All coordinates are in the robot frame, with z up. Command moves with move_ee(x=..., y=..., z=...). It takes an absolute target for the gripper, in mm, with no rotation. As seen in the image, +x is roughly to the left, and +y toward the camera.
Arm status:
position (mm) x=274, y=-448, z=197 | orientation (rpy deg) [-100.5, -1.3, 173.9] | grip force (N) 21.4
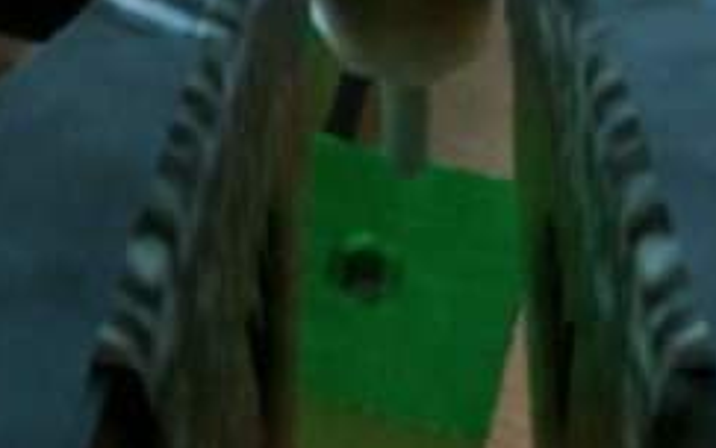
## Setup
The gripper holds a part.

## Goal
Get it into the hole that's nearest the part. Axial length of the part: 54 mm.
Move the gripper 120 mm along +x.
move_ee(x=394, y=-448, z=197)
